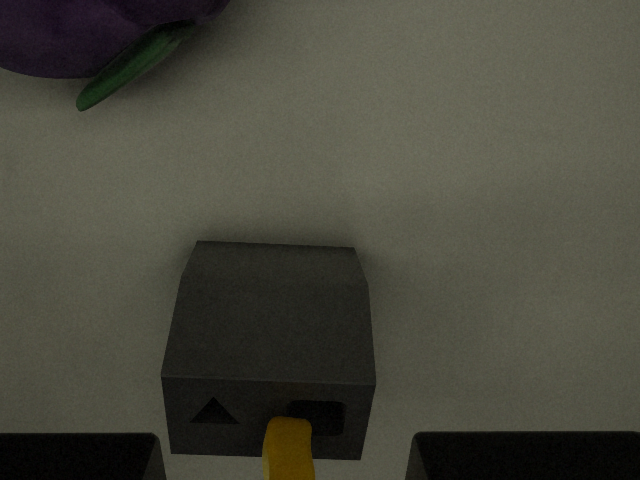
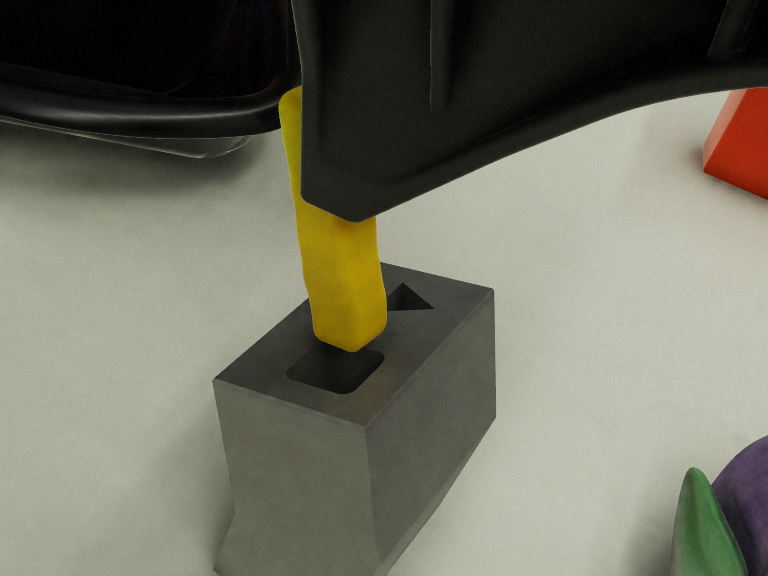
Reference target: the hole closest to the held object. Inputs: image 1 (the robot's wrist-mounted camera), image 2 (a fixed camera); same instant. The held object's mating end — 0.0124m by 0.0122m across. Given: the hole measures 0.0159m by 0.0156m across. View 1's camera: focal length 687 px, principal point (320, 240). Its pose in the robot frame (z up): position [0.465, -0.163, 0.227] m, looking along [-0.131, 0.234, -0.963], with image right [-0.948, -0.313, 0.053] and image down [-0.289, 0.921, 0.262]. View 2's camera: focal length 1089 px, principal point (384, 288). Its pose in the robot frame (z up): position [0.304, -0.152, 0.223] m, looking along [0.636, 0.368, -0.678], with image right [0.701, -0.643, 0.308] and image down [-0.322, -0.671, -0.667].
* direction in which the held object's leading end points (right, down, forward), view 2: [0.08, 0.85, 0.52]
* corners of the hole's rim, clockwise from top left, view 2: (280, 376), (324, 336), (390, 354), (348, 397)
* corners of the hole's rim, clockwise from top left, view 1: (287, 399), (348, 401), (342, 436), (284, 434)
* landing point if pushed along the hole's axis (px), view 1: (288, 419)
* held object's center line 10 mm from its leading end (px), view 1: (287, 460)
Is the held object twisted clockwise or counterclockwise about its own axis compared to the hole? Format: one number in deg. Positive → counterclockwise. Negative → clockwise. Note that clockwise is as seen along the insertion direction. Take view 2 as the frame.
-7
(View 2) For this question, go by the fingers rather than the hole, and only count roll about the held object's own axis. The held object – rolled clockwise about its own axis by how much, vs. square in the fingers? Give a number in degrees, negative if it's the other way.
10
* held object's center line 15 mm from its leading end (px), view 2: (343, 274)
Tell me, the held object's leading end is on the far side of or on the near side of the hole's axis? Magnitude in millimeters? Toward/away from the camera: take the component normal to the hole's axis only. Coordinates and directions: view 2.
far side, 6.3 mm
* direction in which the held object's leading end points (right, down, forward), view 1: [-0.02, -0.67, 0.74]
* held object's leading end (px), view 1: (287, 425)
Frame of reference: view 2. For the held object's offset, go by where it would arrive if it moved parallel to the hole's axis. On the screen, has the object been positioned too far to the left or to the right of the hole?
It has been positioned too far to the right.
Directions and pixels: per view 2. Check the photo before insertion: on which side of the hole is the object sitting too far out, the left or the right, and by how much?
The right, 3.6 mm
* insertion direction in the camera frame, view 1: [-0.01, -0.66, 0.75]
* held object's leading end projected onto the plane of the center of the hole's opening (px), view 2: (351, 345)
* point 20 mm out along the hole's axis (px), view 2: (326, 278)
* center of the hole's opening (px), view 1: (315, 418)
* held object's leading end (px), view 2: (351, 337)
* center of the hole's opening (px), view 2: (335, 365)
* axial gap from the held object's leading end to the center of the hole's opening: 1.9 mm
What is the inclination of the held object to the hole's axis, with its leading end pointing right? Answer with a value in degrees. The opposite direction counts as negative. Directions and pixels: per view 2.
1
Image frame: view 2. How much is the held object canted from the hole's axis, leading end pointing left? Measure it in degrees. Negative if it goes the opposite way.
-1
